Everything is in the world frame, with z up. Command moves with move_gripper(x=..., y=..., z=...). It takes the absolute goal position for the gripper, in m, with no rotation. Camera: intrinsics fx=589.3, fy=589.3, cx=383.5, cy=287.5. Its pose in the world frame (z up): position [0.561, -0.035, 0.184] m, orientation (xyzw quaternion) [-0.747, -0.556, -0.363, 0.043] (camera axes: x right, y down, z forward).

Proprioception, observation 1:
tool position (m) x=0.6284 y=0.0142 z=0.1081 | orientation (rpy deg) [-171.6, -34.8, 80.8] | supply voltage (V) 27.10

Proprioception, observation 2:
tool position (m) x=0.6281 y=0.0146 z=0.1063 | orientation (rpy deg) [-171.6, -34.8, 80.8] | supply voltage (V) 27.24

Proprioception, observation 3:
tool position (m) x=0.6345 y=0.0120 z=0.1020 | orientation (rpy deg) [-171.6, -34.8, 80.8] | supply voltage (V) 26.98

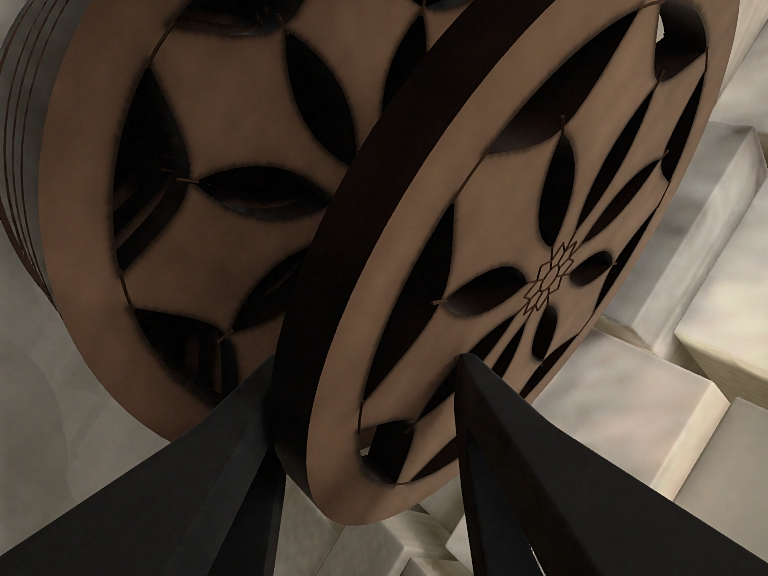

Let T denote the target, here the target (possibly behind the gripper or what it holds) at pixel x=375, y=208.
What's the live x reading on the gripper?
0.6345 m

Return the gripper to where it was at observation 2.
move_gripper(x=0.6281, y=0.0146, z=0.1063)
